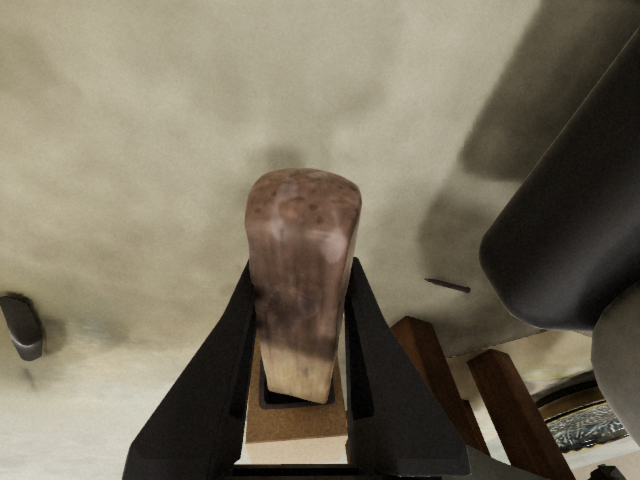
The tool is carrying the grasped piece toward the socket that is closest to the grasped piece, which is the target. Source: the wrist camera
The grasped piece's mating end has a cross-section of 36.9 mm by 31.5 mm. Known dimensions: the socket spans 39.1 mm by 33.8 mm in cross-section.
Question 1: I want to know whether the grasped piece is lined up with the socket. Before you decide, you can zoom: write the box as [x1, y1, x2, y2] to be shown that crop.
[190, 230, 420, 460]
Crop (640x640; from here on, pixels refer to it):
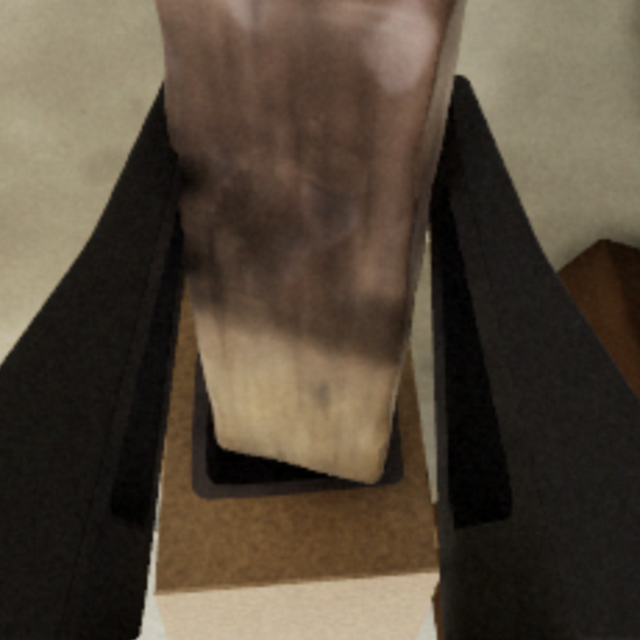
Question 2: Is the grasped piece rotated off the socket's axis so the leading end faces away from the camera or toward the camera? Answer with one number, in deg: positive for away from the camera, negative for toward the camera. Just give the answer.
+3.2
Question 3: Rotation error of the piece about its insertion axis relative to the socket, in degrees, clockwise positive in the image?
+17.6
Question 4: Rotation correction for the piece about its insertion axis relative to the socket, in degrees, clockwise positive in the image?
-17.6
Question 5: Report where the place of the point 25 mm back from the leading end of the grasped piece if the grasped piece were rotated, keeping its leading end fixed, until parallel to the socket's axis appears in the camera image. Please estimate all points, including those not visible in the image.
x=315, y=343
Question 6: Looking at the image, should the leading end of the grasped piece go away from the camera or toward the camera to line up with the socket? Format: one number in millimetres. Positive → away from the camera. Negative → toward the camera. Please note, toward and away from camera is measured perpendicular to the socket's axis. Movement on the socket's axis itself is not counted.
0
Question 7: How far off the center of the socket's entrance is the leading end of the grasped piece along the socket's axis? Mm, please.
2 mm
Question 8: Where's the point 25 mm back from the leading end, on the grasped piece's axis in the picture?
x=313, y=349
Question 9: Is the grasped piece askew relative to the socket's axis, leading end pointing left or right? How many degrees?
0.9° right
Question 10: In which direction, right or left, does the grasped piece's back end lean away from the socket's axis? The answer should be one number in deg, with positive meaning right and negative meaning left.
-0.9
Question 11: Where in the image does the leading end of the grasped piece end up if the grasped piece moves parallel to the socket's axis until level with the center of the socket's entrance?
x=312, y=402
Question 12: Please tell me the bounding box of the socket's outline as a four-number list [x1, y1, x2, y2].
[205, 328, 390, 487]
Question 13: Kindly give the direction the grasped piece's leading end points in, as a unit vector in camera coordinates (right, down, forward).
[-0.04, 0.68, 0.73]
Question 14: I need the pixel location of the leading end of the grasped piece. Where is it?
x=313, y=398
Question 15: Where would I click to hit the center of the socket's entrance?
x=295, y=402
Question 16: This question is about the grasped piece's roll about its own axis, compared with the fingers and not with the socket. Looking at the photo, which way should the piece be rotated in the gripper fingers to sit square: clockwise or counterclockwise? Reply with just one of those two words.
counterclockwise
